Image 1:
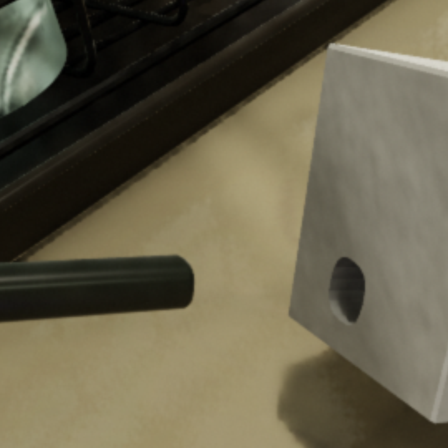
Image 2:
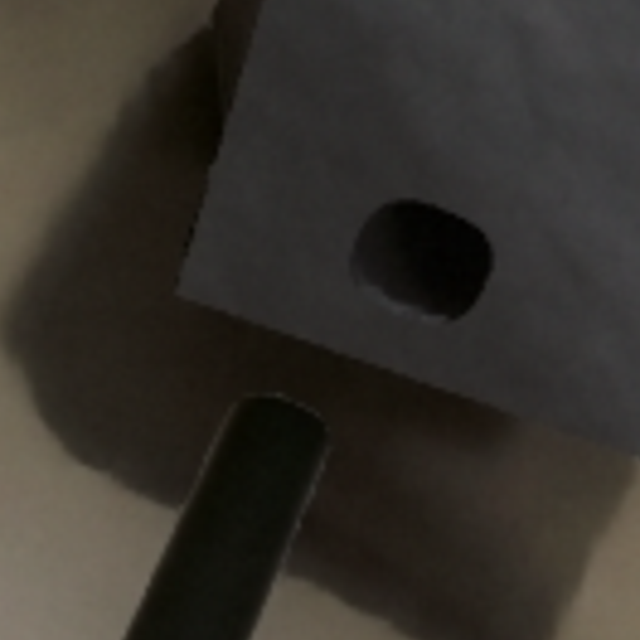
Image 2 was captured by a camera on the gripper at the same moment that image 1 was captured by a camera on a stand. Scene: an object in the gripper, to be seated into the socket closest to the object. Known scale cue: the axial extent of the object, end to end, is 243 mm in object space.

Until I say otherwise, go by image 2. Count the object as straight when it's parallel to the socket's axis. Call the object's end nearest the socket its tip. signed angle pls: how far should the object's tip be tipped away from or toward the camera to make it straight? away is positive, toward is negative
+2.8°
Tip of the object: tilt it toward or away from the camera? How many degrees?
Away, 2.8°
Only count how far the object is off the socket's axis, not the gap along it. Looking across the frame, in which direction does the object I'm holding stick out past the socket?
To the left.
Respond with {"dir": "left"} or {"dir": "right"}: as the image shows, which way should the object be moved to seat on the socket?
{"dir": "right"}
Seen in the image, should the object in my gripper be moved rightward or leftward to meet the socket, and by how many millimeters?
Rightward, 4.2 mm
